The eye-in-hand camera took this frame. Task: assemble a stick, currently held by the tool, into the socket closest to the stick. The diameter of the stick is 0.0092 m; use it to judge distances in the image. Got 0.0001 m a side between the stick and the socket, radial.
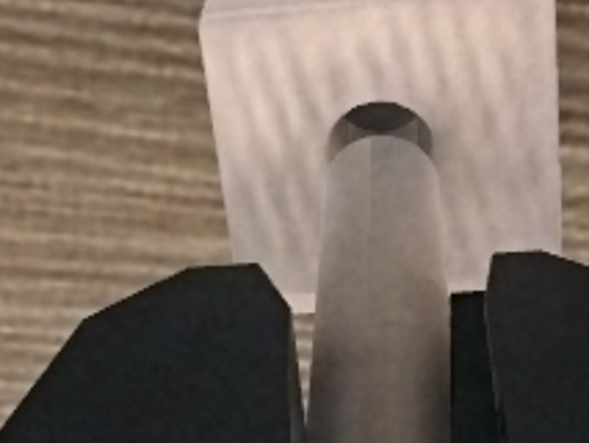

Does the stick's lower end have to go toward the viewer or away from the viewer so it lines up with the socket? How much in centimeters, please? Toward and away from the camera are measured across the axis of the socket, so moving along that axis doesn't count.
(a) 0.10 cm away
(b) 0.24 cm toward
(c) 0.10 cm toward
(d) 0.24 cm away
d
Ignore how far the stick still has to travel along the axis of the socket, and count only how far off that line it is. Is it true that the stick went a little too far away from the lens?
No
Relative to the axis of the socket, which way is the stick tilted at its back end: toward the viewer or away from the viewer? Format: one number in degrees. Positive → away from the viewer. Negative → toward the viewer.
0
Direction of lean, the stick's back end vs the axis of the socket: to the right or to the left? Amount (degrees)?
0 degrees
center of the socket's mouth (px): (380, 153)
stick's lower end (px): (381, 183)
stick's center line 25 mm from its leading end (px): (383, 393)
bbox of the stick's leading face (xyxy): [324, 133, 438, 232]
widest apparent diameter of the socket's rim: 109 px
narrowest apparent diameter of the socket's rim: 95 px
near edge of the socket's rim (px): (380, 104)
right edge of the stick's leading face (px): (438, 183)
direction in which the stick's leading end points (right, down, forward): [-0.02, -0.37, 0.93]
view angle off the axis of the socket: 29 degrees
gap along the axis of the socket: 0.92 cm
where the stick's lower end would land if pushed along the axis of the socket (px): (381, 129)
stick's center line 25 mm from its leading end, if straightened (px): (382, 391)
